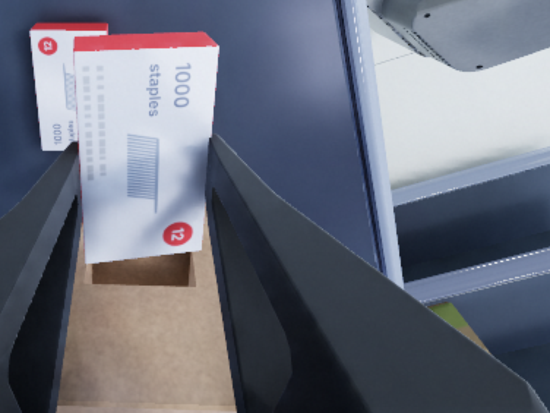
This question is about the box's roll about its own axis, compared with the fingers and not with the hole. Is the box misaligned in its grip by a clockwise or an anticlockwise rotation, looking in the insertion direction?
Anticlockwise
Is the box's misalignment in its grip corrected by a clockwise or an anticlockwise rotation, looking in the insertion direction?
Clockwise
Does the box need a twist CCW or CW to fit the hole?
It needs a 10° twist CW.
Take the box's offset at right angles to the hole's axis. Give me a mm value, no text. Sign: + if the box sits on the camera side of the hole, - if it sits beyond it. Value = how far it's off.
18
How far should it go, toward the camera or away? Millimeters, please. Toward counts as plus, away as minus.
-18 mm
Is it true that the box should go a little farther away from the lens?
Yes
